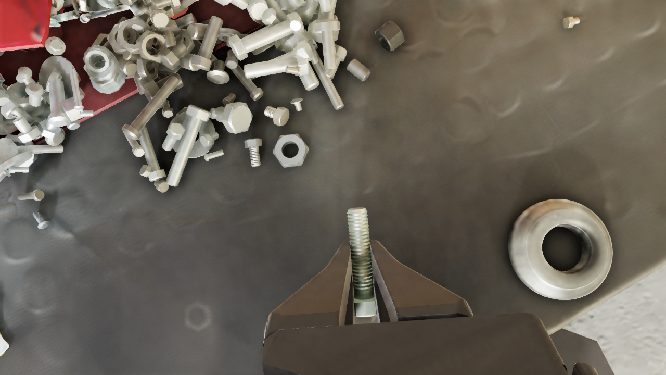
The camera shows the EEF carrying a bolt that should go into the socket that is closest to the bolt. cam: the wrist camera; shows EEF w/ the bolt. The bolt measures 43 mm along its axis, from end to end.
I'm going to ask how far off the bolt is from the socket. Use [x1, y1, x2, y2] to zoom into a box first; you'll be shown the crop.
[280, 165, 490, 375]
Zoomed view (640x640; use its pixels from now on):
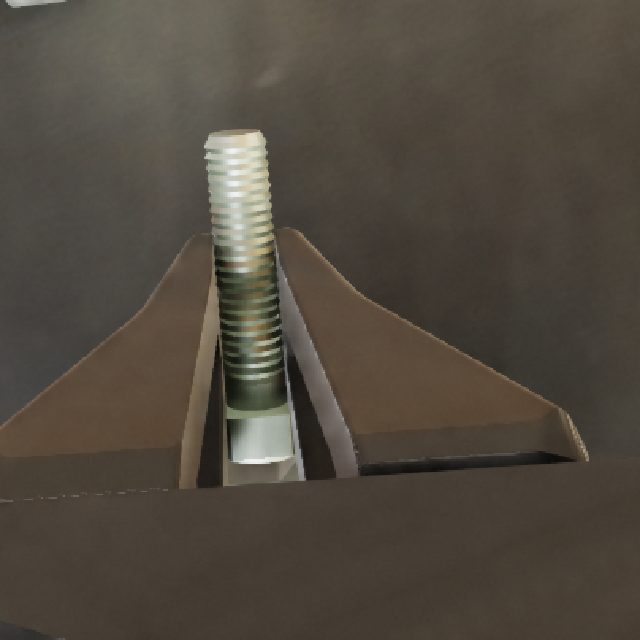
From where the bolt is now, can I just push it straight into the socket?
Not yet. Tilt the bolt's rear end 17° nearer to the camera, pivoting on its leading end. Shift the bolt 0.0020 m to the left and 0.0036 m further from the camera. Then push it straight in.
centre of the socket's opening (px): [246, 449]
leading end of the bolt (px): [261, 446]
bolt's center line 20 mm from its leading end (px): [248, 301]
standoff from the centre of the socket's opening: 0.0028 m
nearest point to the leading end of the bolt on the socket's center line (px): [245, 432]
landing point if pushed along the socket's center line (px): [262, 464]
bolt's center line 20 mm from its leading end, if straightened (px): [251, 318]
